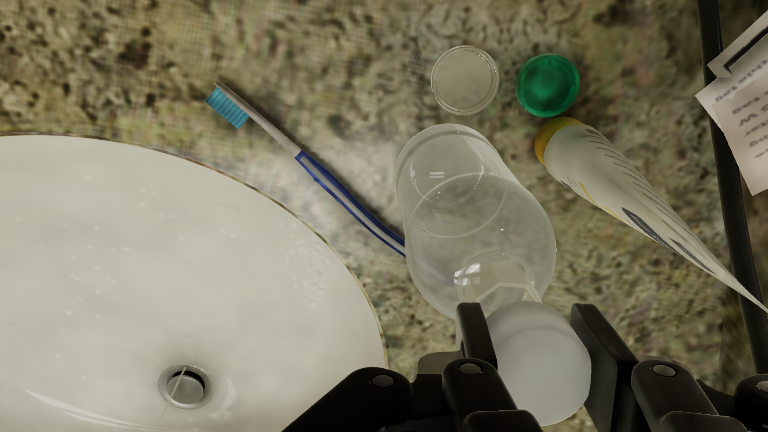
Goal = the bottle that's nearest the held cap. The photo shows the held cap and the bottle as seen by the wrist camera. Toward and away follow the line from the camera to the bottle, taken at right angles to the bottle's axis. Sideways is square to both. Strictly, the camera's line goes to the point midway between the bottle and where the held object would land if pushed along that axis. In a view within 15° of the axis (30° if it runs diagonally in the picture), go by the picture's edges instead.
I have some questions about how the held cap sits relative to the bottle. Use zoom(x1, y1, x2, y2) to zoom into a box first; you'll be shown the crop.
zoom(430, 212, 650, 432)
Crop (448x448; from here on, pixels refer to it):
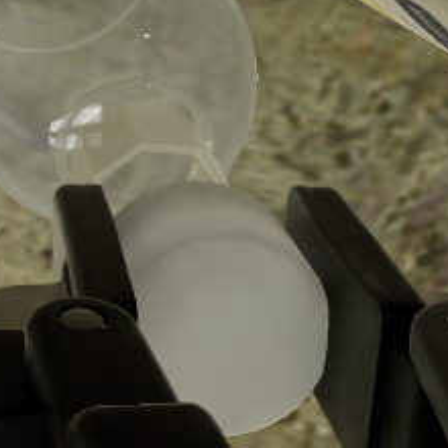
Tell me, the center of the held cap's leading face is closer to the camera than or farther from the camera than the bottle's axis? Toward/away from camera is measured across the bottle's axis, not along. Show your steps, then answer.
Leading end at (192, 277), bottle at (157, 206)
Gap along the axis ≈ 22.3 mm
Pushed straight on, it lands at (157, 195)
Its miss has a component of 9.5 px closer to the camera
Scale that way ≈ 5.36 px/mm
Offset = 9.5 / 5.36 = 1.8 mm
So: Closer
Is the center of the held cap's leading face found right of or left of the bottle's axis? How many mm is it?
0.6 mm right
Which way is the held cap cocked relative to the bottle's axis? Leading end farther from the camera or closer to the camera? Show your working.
If it were straight, the held cap would be seen about 37° from end-on
It's seen about 26° from end-on
Its rear end leans 37 - 26 = 11° closer to the camera, so its leading end points farther from the camera
So: Farther
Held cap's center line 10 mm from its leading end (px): (207, 308)
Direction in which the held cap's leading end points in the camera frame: [0.04, -0.18, 0.98]
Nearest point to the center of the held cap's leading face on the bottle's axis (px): (191, 288)
